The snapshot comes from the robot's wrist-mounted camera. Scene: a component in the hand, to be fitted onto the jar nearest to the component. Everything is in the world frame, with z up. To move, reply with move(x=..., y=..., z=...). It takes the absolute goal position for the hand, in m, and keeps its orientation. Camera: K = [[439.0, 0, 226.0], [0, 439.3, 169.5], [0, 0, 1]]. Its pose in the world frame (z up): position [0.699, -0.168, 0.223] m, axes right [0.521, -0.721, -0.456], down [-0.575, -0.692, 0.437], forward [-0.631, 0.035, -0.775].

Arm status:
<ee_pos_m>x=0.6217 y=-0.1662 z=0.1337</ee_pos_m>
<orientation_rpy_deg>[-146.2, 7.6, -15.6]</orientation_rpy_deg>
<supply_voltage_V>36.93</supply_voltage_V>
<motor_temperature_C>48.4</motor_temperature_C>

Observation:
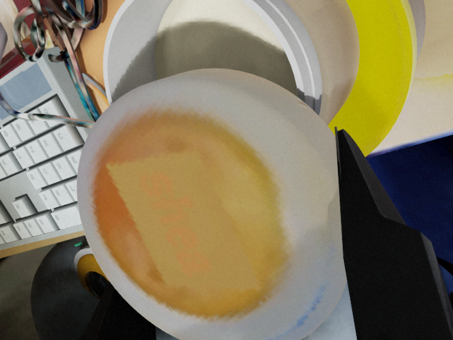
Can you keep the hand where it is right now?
move(x=0.6217, y=-0.1662, z=0.1337)
